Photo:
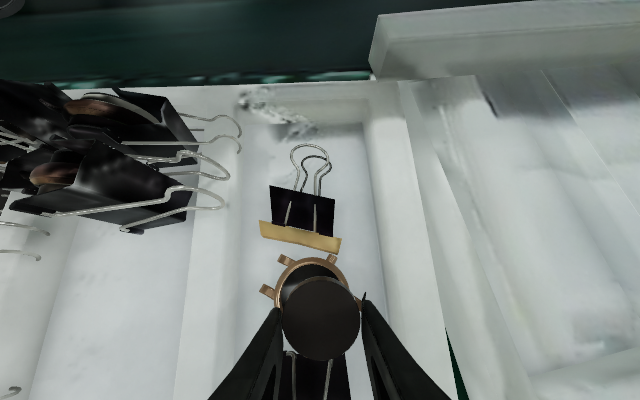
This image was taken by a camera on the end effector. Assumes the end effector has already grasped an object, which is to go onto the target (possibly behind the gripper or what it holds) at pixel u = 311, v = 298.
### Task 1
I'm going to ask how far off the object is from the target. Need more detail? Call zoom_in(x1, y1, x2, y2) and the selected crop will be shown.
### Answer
zoom_in(230, 230, 400, 400)
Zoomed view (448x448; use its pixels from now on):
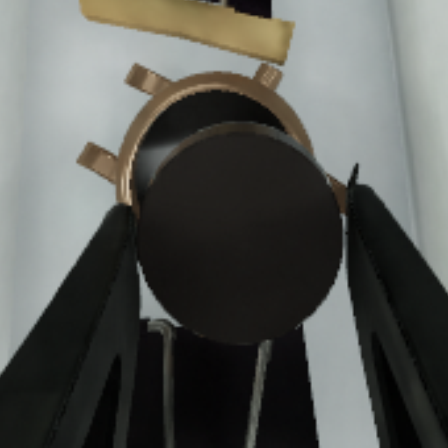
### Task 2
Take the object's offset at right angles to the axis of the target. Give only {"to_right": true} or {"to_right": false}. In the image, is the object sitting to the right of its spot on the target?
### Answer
{"to_right": true}
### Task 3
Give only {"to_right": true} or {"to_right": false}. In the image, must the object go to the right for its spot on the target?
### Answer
{"to_right": false}
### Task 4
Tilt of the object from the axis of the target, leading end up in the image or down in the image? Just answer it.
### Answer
up
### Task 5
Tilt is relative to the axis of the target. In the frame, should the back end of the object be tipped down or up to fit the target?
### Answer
up
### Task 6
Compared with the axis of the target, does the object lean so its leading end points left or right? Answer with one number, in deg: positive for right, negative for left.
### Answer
1
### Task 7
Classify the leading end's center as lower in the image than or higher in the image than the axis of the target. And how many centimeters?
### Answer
lower, 0.45 cm
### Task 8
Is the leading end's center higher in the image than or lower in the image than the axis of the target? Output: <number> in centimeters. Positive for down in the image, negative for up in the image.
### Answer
0.45
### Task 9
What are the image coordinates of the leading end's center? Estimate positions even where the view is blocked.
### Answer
(240, 217)
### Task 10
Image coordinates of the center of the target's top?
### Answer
(215, 179)
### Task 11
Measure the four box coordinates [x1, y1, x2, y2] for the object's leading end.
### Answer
[145, 121, 335, 315]
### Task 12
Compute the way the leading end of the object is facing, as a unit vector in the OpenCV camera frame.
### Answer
[0.01, 0.04, 1.00]
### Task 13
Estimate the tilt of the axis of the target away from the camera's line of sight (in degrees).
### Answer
9°
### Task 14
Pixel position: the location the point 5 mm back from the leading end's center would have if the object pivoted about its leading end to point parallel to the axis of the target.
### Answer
(240, 224)
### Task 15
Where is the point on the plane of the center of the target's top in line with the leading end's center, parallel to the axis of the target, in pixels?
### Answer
(239, 204)
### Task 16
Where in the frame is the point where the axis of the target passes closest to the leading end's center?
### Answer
(213, 189)
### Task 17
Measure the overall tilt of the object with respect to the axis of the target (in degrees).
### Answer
14°
